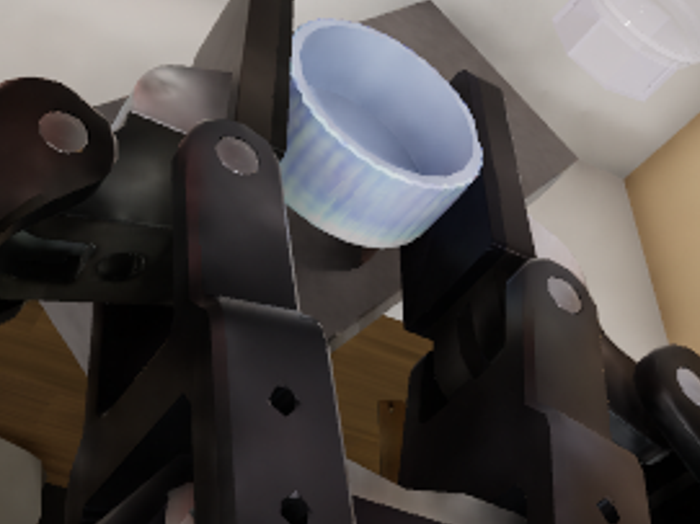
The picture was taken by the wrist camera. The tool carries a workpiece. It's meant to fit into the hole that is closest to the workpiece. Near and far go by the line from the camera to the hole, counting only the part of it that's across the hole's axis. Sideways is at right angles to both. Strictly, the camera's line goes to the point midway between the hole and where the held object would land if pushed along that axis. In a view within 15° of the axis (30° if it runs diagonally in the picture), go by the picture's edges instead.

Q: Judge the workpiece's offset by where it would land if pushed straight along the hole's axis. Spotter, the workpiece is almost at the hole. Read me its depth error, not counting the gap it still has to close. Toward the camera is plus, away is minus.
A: +20 mm
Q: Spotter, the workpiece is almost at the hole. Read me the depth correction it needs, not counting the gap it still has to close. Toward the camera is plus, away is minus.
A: -20 mm
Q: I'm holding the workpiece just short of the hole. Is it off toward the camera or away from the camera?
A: It's off toward the camera.
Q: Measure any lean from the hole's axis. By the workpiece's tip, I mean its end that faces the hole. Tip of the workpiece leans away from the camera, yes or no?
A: No
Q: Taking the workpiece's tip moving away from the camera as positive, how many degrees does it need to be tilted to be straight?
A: 6°
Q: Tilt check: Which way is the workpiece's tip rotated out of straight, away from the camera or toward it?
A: The tip is rotated 6° toward the camera.
